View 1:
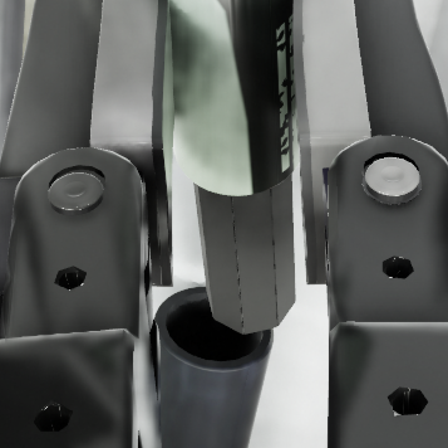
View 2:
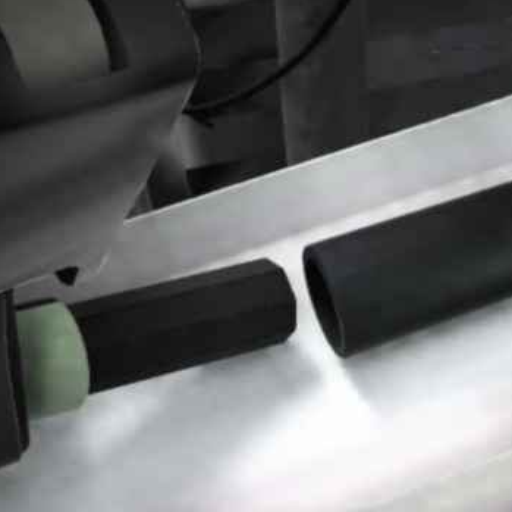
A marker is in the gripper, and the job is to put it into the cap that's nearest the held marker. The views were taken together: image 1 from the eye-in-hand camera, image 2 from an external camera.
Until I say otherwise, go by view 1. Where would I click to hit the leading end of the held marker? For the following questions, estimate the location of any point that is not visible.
[250, 295]

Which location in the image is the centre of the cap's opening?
[214, 325]

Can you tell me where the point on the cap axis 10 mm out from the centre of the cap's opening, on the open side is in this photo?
[223, 277]

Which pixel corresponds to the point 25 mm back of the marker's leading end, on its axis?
[243, 197]

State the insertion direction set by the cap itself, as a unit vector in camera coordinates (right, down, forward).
[-0.13, 0.81, 0.57]

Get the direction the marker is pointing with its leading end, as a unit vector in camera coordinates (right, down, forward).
[0.07, 0.64, 0.77]

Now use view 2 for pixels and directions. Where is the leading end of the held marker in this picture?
[274, 300]

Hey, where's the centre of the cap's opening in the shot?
[323, 302]

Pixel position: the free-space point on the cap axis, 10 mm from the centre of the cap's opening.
[263, 323]

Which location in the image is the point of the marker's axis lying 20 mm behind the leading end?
[163, 328]

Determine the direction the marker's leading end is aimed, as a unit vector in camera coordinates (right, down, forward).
[0.81, -0.20, 0.55]

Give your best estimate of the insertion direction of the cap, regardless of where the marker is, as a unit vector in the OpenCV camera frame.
[0.92, -0.31, 0.25]

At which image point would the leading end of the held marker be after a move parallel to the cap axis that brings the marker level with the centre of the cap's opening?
[312, 287]

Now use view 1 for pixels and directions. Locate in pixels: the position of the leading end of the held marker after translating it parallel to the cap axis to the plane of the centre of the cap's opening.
[244, 326]

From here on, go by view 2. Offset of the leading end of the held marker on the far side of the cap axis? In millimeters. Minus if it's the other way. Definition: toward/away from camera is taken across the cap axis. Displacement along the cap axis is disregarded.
+4

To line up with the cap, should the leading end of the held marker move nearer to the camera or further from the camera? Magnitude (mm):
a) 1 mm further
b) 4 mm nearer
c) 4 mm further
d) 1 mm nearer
b

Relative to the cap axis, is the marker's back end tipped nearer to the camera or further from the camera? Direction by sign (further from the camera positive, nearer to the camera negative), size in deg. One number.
-19

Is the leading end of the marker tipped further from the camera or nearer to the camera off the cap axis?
further

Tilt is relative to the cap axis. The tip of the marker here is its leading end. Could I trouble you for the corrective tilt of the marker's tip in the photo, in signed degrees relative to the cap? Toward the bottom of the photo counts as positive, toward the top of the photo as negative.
-4°

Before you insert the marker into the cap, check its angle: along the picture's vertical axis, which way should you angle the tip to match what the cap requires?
Up

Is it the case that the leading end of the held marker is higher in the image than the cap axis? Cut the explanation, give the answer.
yes

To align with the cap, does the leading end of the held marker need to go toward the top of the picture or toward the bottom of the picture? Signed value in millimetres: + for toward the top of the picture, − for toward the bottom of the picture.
-3
